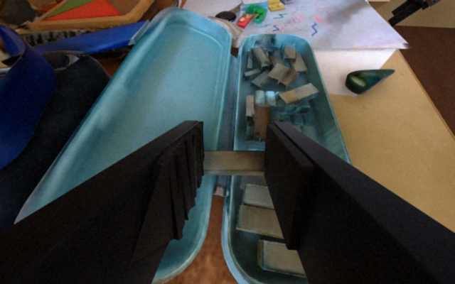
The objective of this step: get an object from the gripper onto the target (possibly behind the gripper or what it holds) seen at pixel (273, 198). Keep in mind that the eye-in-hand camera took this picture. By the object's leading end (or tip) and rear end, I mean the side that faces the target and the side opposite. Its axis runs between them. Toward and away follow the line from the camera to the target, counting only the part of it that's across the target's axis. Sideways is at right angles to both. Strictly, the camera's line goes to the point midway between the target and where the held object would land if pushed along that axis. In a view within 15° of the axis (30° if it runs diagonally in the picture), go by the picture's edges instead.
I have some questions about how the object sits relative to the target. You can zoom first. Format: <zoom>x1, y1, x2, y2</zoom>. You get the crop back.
<zoom>140, 60, 330, 250</zoom>
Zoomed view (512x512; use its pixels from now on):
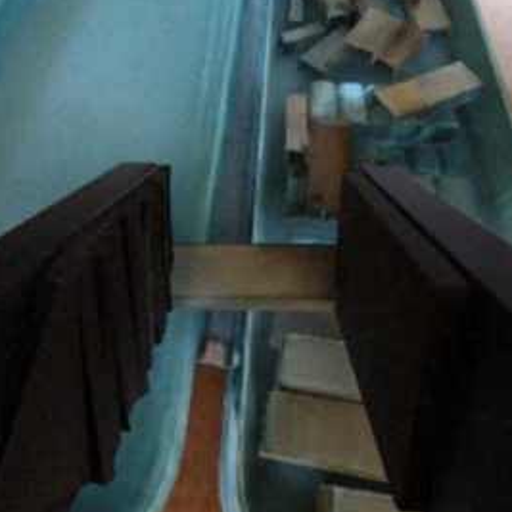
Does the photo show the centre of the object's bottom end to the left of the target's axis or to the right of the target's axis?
left
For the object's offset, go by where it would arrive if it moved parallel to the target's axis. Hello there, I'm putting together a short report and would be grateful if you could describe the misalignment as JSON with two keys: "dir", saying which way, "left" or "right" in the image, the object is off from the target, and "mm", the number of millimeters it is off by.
{"dir": "left", "mm": 26}
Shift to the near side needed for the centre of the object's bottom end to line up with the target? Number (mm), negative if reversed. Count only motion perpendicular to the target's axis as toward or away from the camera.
+7
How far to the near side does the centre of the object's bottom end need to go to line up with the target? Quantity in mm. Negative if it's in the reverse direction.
+7
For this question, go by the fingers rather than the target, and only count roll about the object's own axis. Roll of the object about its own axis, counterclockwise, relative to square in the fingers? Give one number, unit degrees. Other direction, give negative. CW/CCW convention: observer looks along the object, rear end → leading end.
+1
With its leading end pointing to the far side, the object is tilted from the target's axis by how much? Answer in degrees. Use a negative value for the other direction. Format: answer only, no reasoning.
0
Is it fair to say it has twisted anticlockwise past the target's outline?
Yes
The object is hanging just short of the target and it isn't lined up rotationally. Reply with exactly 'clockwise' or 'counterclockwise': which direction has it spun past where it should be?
counterclockwise
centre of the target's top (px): [361, 372]
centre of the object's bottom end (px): [253, 282]
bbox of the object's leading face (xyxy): [171, 255, 335, 311]
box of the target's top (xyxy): [275, 330, 448, 419]
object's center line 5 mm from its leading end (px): [253, 272]
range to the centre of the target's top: 9.6 cm
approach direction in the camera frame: [0.03, 0.51, 0.86]
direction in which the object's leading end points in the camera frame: [0.03, 0.51, 0.86]
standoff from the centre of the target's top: 7 mm
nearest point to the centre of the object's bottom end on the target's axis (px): [369, 364]
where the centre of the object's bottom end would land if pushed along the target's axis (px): [253, 295]
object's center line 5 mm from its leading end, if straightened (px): [253, 272]
